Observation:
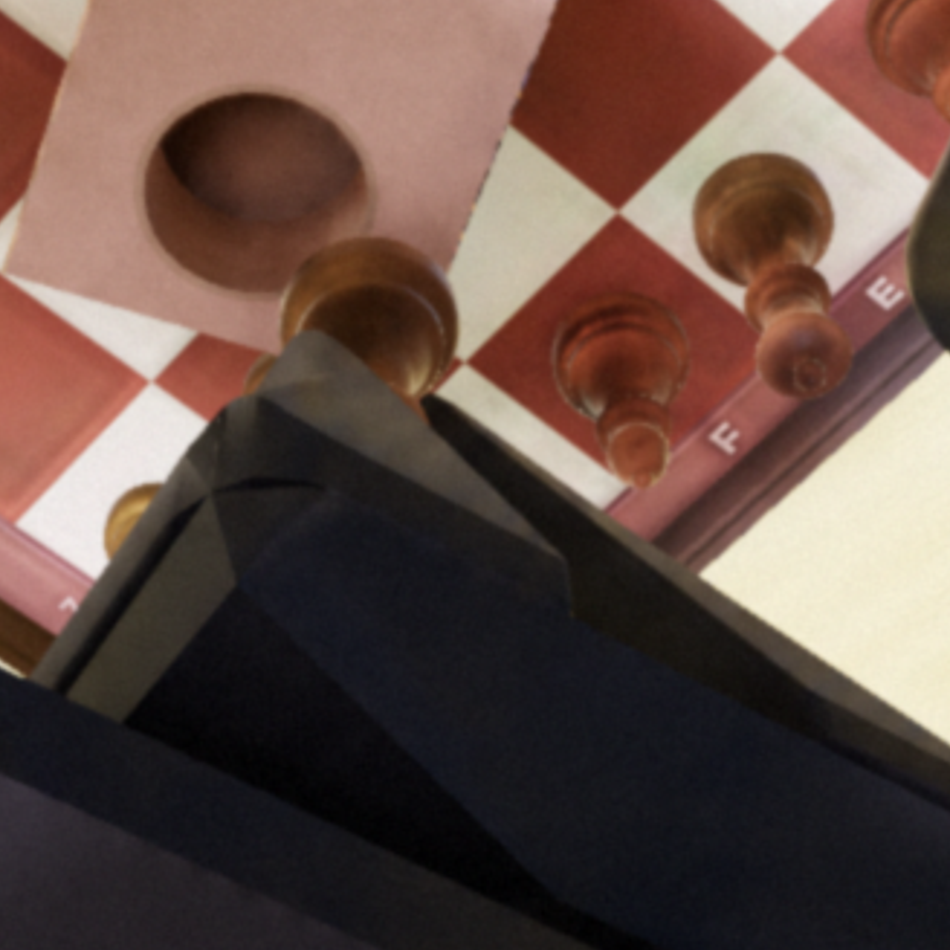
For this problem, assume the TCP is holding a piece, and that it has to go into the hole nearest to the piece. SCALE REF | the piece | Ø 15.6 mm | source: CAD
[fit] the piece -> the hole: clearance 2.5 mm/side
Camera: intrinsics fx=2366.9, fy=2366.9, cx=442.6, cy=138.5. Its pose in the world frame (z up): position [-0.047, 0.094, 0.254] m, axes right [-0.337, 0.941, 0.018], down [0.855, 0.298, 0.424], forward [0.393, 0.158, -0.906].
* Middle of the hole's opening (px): (255, 194)
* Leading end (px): (368, 312)
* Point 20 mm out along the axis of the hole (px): (243, 299)
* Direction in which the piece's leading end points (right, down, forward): [-0.04, -0.42, 0.91]
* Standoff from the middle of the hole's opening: 15 mm
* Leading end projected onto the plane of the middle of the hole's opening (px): (370, 231)

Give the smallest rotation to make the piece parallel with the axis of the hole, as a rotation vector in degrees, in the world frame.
[1, 1, 0]

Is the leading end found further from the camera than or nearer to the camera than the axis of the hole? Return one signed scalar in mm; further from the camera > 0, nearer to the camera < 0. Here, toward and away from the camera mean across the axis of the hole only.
+3

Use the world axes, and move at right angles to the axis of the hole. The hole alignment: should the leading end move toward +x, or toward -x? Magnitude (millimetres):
0 mm

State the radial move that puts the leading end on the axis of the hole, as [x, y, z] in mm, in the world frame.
[-0.2, -11.3, 0.0]
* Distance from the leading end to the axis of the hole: 11 mm
